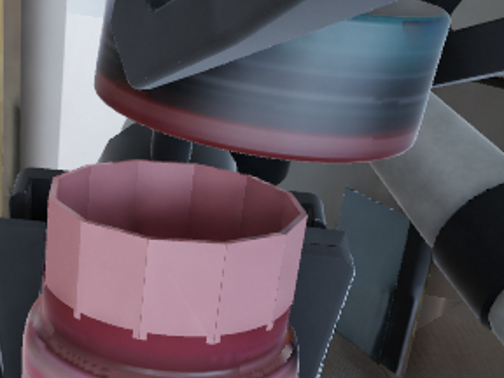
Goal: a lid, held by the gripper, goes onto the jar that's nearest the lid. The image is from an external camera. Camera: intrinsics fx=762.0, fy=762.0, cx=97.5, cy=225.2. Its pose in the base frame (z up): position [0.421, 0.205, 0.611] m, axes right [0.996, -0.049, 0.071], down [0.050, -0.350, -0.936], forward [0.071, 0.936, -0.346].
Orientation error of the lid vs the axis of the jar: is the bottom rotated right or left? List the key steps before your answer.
Bottom at (248, 110)
10 mm back along its center line: (259, 62)
If it were straight, that would be at (255, 61)
The difference has a component of 3.4 px right
At about 5.05 px/mm, that's 3.4 / 5.05 = 0.7 mm
Its top leans asin(0.7 / 10) = 4° that way, so its bottom points left
So: left
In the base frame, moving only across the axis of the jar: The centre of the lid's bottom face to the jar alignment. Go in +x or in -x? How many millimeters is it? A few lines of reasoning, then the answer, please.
Move right ≈ -13.5 mm, along [0.98, -0.22, 0.00]
Move away from the camera ≈ 7.3 mm, along [0.22, 0.98, 0.00]
x: -13.5 × 0.98 + 7.3 × 0.22 = -11.6 mm
So: -x, 11.6 mm
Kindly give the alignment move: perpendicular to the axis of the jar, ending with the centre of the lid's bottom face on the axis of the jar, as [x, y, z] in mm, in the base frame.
[-11.6, 10.1, 0.0]
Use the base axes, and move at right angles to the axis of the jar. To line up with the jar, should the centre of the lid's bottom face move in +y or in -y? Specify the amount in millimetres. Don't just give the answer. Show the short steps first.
Move right ≈ -13.5 mm, along [0.98, -0.22, 0.00]
Move away from the camera ≈ 7.3 mm, along [0.22, 0.98, 0.00]
y: -13.5 × -0.22 + 7.3 × 0.98 = 10.1 mm
So: +y, 10.1 mm
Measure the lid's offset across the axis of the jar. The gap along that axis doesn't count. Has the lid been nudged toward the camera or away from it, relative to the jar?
Toward it
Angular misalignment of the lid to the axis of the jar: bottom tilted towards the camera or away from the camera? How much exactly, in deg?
away, 4°
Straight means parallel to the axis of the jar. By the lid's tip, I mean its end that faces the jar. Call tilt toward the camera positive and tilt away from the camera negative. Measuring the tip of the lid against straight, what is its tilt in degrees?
-4°
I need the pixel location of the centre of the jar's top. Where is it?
(174, 194)
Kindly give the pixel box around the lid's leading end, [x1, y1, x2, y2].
[92, 69, 411, 167]
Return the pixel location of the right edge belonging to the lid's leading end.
(409, 137)
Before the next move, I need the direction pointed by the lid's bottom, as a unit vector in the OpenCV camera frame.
[-0.13, 0.90, 0.41]
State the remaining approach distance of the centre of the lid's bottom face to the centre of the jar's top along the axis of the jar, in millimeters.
22.1 mm
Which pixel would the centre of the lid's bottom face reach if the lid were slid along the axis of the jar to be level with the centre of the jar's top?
(234, 211)
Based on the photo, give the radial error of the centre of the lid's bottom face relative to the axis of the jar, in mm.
15.4 mm
